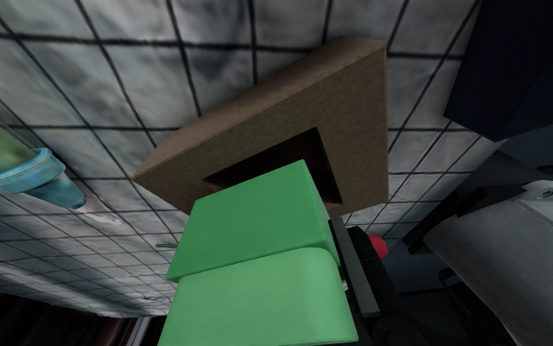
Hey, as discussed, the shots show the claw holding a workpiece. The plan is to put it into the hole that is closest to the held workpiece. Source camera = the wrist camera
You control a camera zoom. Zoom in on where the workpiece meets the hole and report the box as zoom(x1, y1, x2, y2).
zoom(10, 6, 350, 346)
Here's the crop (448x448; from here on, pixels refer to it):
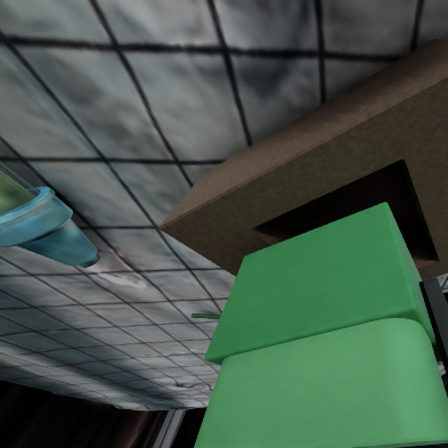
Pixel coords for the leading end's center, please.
(344, 272)
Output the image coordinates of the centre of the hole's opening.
(357, 246)
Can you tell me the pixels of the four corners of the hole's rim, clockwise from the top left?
(250, 228), (404, 157), (439, 261), (330, 296)
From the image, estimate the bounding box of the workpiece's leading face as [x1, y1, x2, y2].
[243, 200, 424, 314]
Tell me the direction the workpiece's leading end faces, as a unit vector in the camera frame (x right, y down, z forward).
[-0.05, -0.67, 0.74]
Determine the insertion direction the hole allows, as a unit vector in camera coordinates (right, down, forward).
[-0.07, -0.67, 0.74]
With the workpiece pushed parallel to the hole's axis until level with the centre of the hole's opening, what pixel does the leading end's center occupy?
(343, 257)
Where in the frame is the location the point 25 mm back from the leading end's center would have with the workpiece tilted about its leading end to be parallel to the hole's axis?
(348, 328)
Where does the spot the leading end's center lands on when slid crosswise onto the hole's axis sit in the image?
(358, 262)
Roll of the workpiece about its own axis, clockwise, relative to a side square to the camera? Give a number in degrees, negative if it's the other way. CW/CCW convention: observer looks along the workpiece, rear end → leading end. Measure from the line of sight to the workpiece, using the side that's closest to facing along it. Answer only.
-25
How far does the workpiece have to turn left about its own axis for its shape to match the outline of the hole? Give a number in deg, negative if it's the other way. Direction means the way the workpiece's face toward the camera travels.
+1
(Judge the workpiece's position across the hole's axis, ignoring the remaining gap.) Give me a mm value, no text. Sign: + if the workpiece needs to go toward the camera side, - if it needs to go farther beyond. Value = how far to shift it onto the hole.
6.8
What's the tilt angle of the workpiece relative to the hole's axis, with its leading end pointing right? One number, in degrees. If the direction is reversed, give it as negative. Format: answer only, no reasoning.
+1
